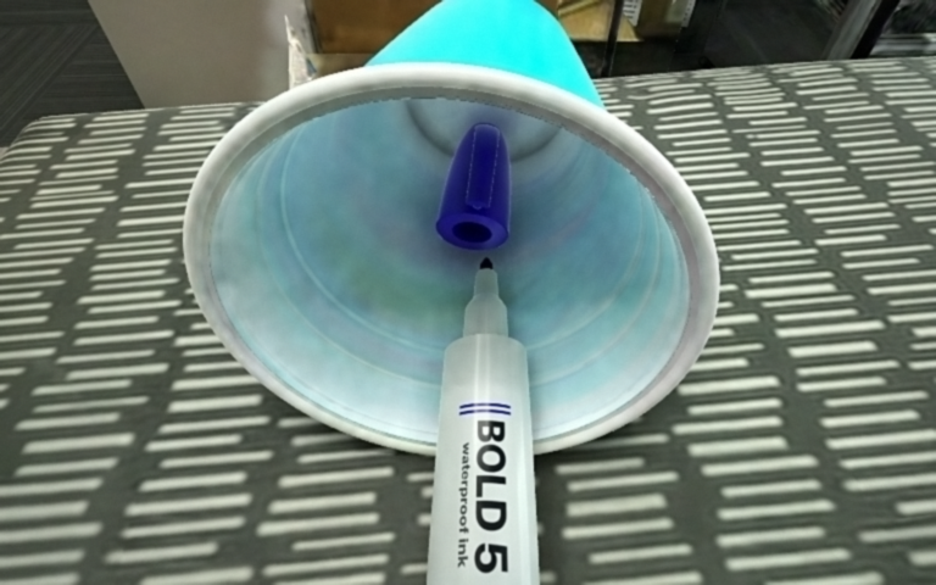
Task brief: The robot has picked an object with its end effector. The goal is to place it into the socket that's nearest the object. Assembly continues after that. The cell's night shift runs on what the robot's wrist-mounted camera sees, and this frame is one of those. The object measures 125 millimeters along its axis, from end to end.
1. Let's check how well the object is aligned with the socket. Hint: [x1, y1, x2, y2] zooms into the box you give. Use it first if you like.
[410, 200, 570, 360]
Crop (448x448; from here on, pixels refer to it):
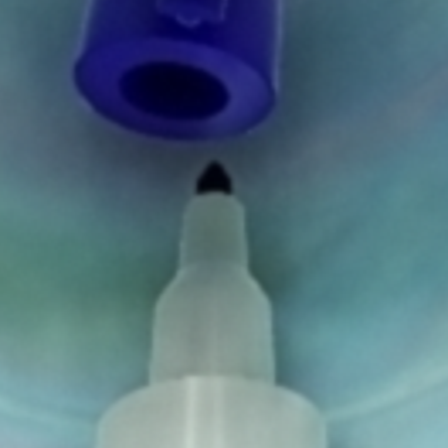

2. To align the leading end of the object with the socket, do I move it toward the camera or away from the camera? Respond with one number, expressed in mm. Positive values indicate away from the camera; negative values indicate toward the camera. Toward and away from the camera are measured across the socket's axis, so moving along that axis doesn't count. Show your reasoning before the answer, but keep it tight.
Leading end at (214, 162), socket at (174, 90)
Gap along the axis ≈ 7.4 mm
Pushed straight in, it lands at (219, 113)
Its miss has a component of 17.3 px away from the camera
Scale that way ≈ 6.25 px/mm
Offset = 17.3 / 6.25 = 2.8 mm
Answer: -2.8

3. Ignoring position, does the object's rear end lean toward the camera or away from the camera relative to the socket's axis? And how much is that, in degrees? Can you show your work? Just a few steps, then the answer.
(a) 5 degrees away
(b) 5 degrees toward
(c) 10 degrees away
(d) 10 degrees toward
If it were straight, the object would be seen about 49° from end-on
It's seen about 39° from end-on
Its rear end leans 49 - 39 = 10° toward the camera, so its leading end points away from the camera
Answer: d

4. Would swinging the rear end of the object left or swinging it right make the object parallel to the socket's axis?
Left

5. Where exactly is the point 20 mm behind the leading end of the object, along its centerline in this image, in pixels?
(213, 289)

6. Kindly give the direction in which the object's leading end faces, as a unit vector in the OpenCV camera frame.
[0.03, -0.67, 0.74]

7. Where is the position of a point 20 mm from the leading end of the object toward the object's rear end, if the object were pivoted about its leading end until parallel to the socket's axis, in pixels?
(198, 312)
